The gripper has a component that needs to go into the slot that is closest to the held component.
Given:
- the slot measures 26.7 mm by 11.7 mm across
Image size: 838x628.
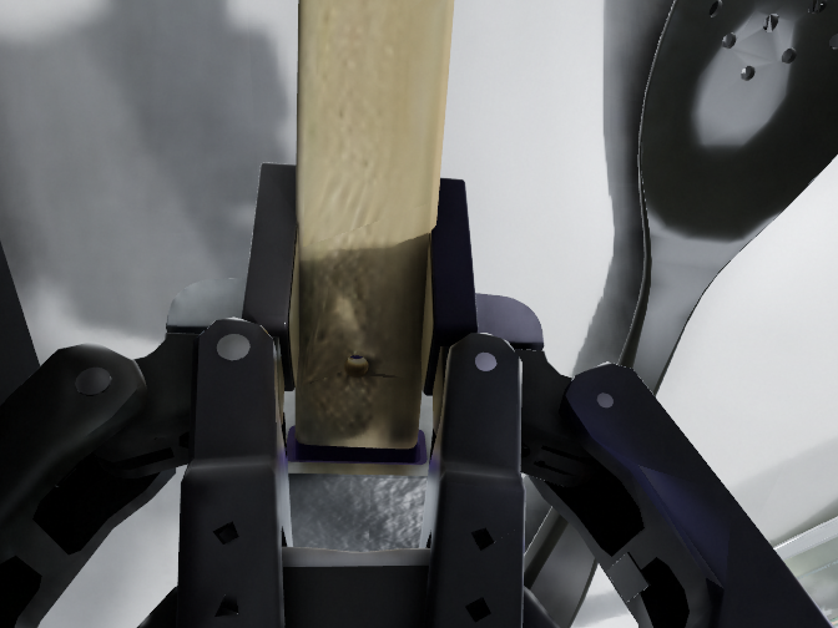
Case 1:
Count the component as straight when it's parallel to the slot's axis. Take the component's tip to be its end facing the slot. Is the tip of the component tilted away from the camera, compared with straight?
No
